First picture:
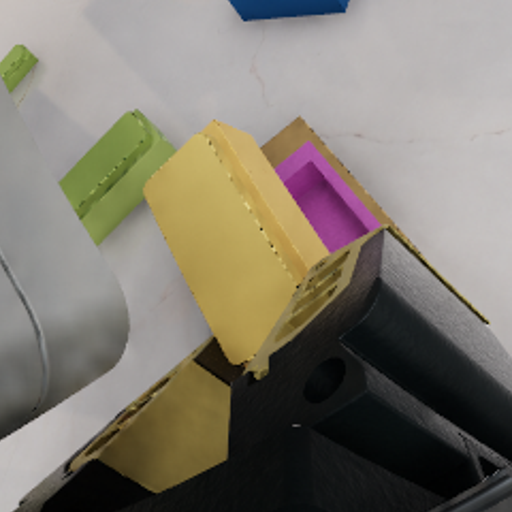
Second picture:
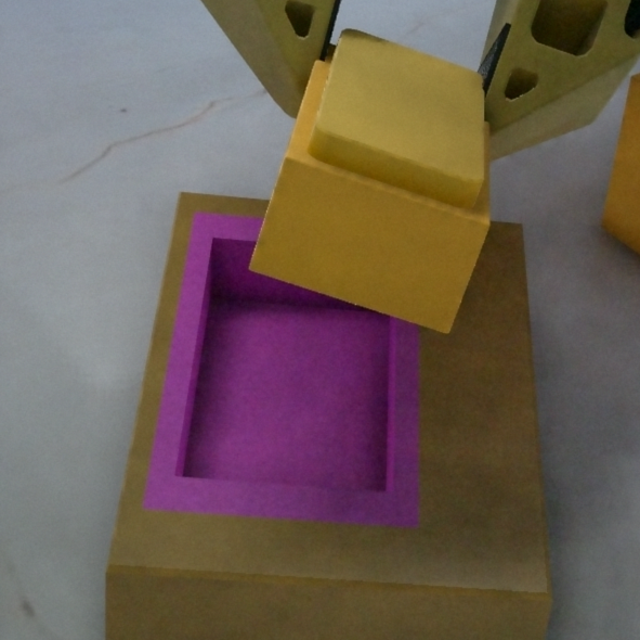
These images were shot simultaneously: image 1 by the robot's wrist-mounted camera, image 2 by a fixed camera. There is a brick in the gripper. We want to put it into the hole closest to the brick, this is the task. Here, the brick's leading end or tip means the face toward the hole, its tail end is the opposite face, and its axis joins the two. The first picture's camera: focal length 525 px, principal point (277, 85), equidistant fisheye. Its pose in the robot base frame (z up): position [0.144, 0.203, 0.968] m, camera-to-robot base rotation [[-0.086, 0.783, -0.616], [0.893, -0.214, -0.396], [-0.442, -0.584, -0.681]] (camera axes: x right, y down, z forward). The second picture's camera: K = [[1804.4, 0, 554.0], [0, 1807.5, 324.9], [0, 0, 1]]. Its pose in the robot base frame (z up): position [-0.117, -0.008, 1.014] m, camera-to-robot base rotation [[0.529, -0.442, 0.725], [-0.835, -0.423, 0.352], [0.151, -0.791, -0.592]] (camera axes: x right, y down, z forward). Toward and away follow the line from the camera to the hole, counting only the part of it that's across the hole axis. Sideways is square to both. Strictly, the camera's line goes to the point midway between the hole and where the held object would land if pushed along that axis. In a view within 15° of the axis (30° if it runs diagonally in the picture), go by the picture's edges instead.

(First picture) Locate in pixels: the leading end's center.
(264, 249)
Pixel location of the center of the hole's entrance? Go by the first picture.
(320, 254)
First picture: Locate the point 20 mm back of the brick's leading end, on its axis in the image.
(223, 245)
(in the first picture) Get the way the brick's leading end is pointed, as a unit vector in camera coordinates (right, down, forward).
[0.50, 0.32, 0.81]
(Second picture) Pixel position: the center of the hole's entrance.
(296, 355)
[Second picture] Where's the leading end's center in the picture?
(362, 226)
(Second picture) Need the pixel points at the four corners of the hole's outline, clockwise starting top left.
(212, 237), (397, 254), (393, 492), (174, 476)
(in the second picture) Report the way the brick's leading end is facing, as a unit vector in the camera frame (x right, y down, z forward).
[-0.35, 0.86, 0.37]
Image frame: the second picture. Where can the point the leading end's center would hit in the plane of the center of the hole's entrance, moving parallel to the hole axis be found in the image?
(349, 350)
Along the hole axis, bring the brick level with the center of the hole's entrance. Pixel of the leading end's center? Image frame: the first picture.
(301, 277)
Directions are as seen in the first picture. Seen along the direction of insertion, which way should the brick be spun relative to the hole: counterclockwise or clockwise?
It should be spun counterclockwise.
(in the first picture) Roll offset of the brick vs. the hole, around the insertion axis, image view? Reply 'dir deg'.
cw 5
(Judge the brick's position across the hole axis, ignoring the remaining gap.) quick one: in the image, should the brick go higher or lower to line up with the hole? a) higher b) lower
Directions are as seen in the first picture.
a
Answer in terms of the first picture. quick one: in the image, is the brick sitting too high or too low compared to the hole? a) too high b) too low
b
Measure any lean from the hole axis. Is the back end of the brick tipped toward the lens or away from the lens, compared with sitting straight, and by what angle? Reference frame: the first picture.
Toward the lens, 8°
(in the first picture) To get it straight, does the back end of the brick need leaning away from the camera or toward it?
Away from the camera
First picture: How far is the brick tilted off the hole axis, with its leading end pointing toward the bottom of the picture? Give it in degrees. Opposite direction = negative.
-15
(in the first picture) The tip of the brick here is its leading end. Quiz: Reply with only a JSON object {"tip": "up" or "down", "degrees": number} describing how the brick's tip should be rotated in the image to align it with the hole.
{"tip": "down", "degrees": 15}
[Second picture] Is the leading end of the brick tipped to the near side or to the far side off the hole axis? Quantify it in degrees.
Near side, 12 deg
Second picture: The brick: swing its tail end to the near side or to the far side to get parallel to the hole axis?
Near side
